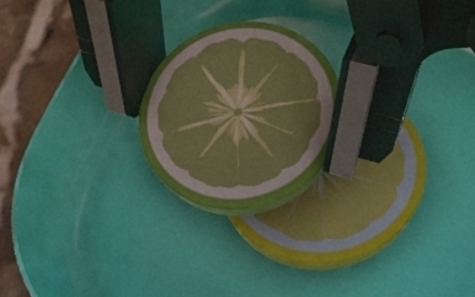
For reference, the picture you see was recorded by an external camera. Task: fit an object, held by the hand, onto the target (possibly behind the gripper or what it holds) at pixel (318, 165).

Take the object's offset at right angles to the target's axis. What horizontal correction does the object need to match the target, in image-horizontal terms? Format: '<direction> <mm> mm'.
right 18.4 mm
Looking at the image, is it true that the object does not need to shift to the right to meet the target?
No
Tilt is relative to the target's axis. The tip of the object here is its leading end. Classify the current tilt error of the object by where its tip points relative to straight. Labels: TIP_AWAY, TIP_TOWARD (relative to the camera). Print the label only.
TIP_AWAY
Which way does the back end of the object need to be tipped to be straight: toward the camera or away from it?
The back end needs to be tipped away from the camera.
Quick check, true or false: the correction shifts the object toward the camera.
True
